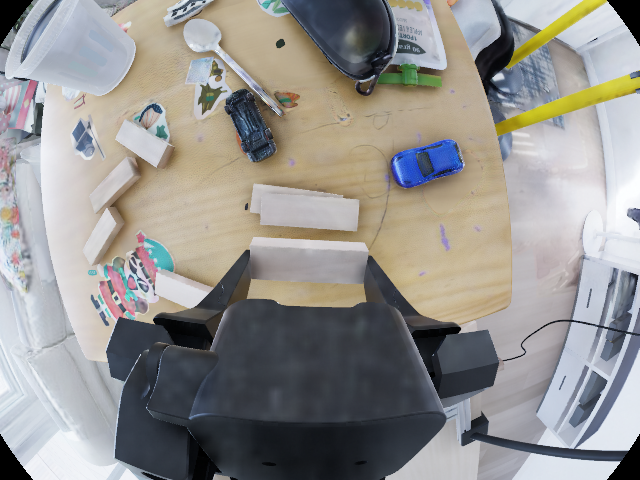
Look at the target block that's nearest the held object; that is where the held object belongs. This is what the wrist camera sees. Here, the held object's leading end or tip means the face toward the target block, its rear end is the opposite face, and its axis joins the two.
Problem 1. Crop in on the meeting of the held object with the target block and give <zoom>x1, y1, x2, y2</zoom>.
<zoom>220, 180, 400, 360</zoom>
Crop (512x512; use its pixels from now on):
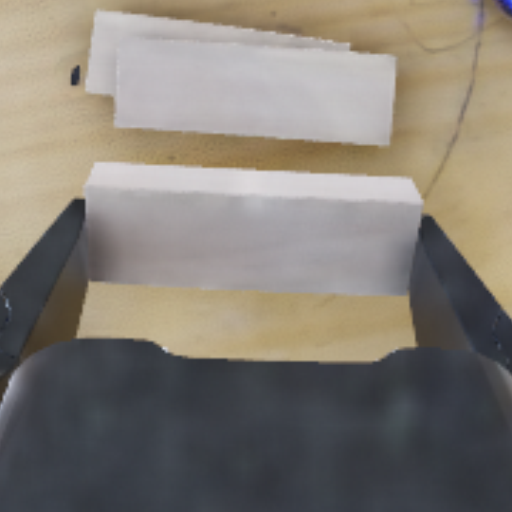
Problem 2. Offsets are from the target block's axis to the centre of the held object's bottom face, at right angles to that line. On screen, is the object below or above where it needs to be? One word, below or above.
below
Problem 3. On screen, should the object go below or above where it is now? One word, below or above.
above
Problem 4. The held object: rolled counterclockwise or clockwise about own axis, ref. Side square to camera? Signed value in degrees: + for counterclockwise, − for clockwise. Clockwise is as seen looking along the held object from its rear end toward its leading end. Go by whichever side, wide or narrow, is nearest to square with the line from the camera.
-5
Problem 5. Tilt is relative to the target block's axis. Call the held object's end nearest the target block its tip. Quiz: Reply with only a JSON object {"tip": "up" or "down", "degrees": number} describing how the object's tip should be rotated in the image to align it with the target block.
{"tip": "down", "degrees": 15}
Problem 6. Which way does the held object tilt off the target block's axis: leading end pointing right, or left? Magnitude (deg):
left, 4°
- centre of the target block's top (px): (254, 90)
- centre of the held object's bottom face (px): (251, 216)
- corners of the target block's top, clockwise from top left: (118, 35), (399, 55), (391, 148), (113, 127)
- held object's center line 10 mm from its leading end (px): (252, 236)
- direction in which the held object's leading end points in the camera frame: [-0.05, -0.39, 0.92]
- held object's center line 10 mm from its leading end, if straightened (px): (249, 225)
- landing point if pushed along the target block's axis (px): (256, 200)
